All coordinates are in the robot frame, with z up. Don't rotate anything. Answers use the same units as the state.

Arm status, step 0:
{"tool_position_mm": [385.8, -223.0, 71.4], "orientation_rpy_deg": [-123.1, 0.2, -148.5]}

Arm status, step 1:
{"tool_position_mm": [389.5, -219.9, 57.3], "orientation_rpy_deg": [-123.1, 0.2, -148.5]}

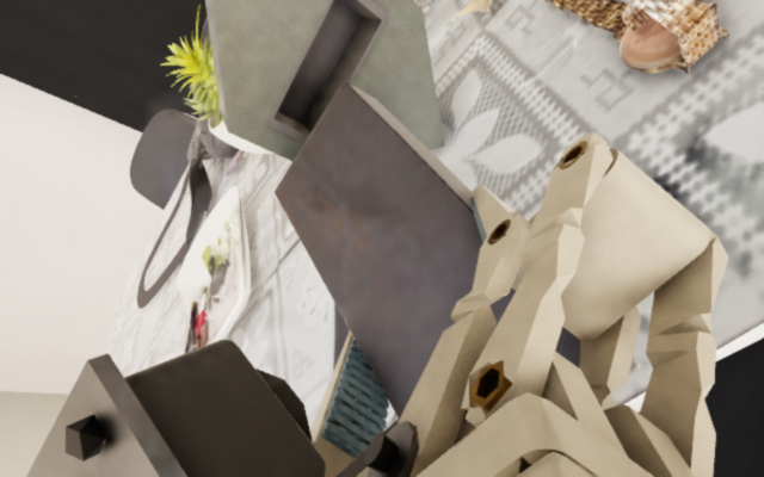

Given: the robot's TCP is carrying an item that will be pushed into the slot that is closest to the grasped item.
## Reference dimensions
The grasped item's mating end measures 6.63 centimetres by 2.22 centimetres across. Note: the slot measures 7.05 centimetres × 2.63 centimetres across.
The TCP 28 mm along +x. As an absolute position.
[417.5, -219.9, 57.3]

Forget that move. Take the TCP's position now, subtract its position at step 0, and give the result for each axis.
[3.7, 3.1, -14.1]
